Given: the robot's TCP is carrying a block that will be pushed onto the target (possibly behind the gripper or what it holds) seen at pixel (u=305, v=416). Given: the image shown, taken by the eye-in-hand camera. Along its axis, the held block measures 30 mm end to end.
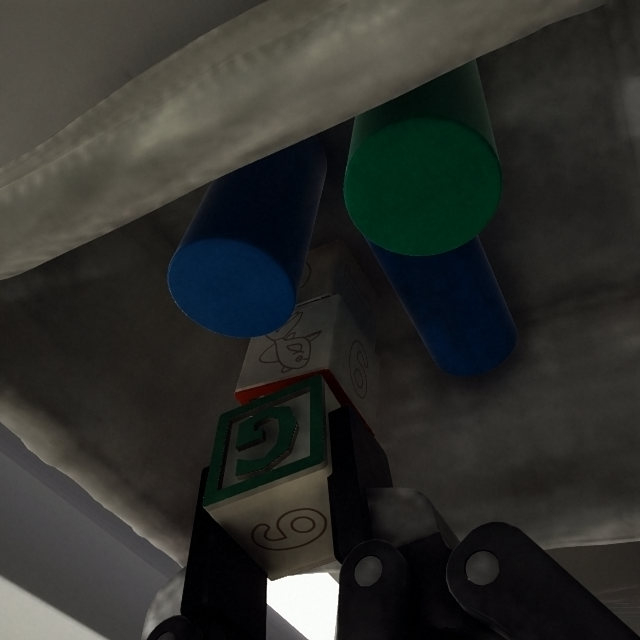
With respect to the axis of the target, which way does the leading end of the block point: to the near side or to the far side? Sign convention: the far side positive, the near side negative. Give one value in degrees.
12
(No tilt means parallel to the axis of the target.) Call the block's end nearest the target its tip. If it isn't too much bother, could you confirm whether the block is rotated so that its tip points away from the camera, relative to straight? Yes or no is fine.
Yes
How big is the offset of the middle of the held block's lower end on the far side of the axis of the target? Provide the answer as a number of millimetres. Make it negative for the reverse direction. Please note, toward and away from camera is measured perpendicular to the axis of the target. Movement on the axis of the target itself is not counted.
-1.2
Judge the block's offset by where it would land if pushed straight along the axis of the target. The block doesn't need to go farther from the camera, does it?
Yes, it does.
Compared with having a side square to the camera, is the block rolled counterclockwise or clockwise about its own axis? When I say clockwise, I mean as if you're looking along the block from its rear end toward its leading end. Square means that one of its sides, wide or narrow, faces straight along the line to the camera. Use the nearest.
counterclockwise
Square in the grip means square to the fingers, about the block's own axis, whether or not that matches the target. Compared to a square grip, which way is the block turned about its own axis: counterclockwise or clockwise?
clockwise
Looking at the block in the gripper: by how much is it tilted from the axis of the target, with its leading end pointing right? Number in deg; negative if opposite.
-7
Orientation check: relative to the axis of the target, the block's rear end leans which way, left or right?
right
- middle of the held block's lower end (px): (296, 432)
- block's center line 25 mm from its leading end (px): (295, 509)
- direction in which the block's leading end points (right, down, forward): [-0.02, -0.52, 0.85]
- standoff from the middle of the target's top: 6.6 mm
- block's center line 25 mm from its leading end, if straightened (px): (280, 521)
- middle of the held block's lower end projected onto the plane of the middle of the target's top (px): (300, 413)
